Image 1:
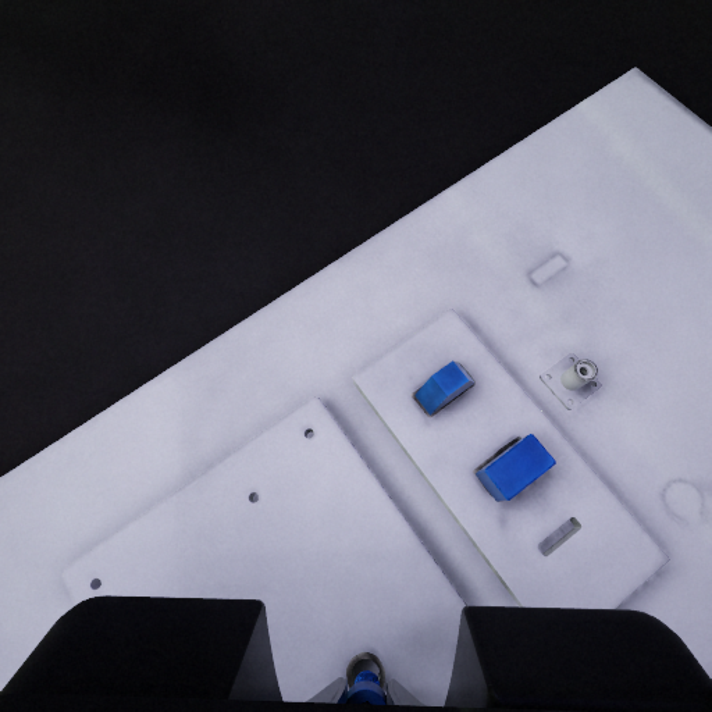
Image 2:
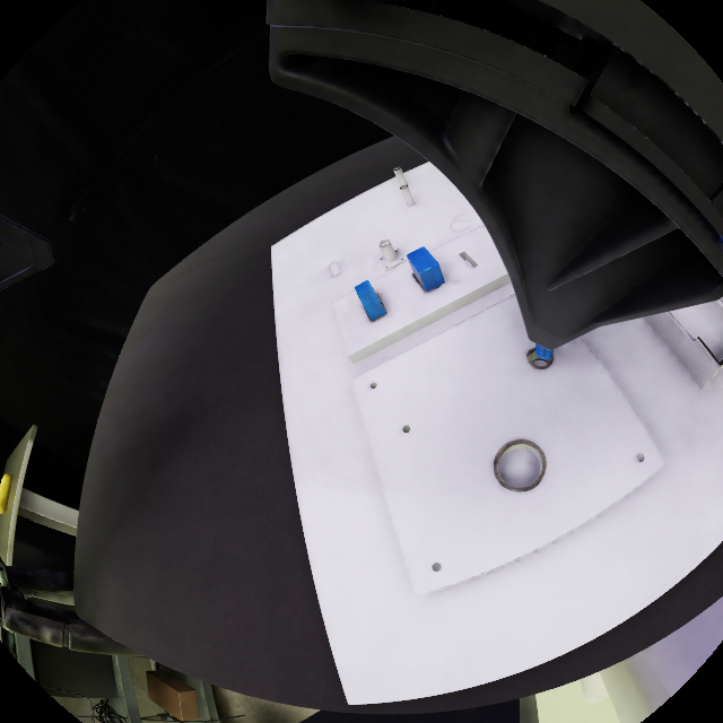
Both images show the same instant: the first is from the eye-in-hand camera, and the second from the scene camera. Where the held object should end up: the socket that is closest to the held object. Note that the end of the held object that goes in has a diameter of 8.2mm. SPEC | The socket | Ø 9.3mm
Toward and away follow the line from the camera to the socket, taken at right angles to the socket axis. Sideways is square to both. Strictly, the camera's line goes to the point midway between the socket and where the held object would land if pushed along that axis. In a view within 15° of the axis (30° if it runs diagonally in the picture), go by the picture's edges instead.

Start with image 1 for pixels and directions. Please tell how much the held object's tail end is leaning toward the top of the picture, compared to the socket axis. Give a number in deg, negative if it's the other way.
1

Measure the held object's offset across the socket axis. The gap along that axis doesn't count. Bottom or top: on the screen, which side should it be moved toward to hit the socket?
top

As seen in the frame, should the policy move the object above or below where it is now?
Above
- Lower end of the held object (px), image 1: x=367, y=684
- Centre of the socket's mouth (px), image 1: x=365, y=675
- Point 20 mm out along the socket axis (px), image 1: x=363, y=696
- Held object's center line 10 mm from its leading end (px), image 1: x=366, y=695
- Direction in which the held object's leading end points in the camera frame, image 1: [0.04, 0.33, 0.94]
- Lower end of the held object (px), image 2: x=544, y=352
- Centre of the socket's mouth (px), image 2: x=540, y=357
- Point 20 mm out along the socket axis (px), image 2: x=542, y=330
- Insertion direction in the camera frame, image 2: [0.42, 0.52, 0.75]
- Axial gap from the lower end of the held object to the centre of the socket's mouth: 3.6 mm
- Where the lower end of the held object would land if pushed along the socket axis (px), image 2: x=543, y=356
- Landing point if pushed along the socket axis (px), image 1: x=367, y=681
